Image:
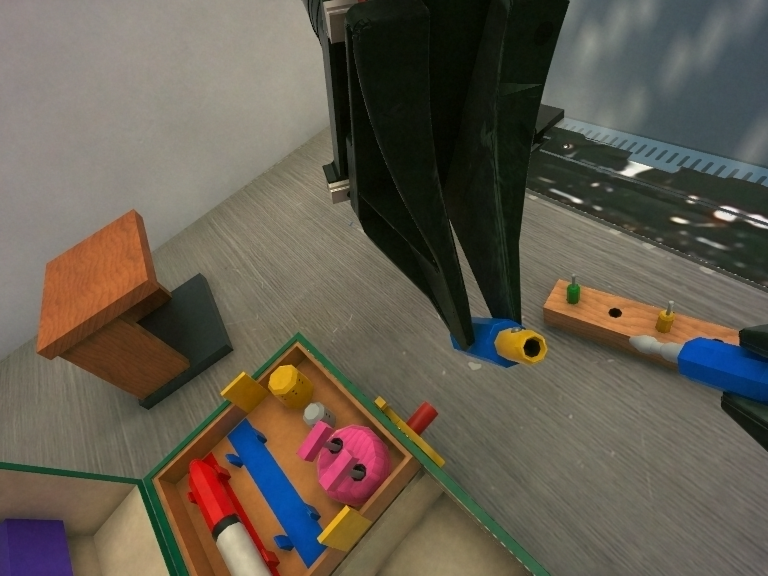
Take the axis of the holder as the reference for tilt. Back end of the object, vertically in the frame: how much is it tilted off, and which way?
8°, down

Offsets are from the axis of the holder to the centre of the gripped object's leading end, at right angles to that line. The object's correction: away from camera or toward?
Toward the camera.

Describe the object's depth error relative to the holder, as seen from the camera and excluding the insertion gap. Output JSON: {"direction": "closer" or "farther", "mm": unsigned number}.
{"direction": "farther", "mm": 6}

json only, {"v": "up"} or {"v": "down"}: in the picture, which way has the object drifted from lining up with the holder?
{"v": "up"}

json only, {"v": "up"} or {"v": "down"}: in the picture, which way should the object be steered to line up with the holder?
{"v": "down"}

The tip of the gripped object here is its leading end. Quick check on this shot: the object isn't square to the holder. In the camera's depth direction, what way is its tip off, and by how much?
Toward the camera, 3°

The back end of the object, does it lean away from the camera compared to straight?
Yes
